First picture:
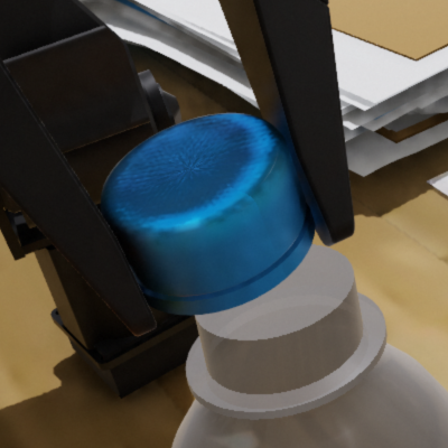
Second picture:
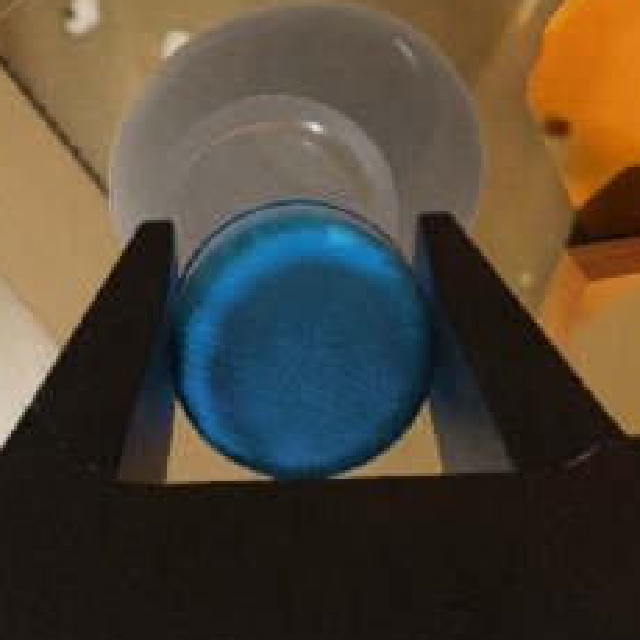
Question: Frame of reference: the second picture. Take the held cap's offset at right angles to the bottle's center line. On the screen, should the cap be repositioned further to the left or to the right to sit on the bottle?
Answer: It should be repositioned further to the left.
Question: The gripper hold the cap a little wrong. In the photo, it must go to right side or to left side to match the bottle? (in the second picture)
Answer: Left side
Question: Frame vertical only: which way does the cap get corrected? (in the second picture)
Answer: Toward the top
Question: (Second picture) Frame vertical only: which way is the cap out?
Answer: Toward the bottom
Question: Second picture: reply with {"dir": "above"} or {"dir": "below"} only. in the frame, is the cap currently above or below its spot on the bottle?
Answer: {"dir": "below"}
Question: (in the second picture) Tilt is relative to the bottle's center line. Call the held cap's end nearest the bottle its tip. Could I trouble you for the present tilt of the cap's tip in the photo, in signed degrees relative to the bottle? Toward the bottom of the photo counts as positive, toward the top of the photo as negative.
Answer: +6°
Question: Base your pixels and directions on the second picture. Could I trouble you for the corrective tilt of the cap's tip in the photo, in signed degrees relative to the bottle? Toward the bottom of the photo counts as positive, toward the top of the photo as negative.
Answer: -6°
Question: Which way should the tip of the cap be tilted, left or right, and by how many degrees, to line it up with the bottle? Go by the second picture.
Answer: Right, 5 degrees
